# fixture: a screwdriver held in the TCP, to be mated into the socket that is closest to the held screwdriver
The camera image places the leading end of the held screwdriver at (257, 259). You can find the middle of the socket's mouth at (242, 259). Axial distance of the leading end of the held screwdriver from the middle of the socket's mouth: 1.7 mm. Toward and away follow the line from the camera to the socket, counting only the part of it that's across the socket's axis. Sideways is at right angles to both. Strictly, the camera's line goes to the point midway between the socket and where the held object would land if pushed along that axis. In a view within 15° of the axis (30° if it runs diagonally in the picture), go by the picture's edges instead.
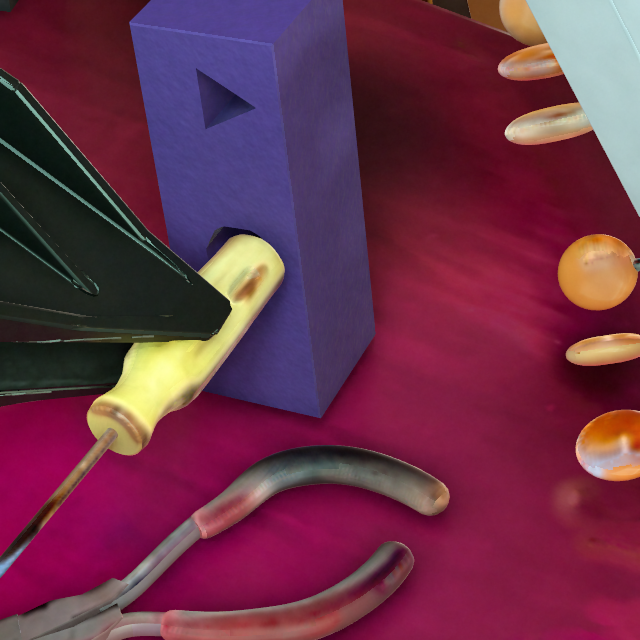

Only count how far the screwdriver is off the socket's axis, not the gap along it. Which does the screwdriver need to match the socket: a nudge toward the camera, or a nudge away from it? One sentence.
It needs a nudge away from the camera.
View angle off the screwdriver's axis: 51°
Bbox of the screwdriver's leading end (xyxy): [228, 231, 287, 285]
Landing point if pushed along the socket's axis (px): (260, 255)
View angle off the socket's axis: 46°
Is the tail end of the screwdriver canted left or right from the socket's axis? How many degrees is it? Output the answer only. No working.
Left, 2°
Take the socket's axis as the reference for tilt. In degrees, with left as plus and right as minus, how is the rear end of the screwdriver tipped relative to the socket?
+2°
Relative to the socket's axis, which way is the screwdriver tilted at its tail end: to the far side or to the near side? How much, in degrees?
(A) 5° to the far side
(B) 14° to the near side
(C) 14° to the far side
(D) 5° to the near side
A
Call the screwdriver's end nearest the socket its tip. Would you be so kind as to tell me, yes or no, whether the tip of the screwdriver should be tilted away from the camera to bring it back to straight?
Yes
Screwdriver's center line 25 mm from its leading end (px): (206, 320)
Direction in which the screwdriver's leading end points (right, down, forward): [0.48, -0.62, 0.62]
